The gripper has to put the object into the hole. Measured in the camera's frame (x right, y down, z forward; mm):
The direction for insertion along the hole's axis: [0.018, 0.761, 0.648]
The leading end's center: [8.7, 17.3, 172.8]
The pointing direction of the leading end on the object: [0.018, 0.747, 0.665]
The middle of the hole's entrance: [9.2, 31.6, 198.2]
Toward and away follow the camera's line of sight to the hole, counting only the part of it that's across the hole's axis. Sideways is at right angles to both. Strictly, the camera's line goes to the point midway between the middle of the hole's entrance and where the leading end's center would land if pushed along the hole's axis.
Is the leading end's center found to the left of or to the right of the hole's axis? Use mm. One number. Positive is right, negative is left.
+0.5
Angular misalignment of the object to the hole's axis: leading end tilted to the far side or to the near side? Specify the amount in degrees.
far side, 1°
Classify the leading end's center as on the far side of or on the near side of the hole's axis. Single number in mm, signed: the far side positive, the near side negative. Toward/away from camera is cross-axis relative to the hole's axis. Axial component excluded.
-10.1
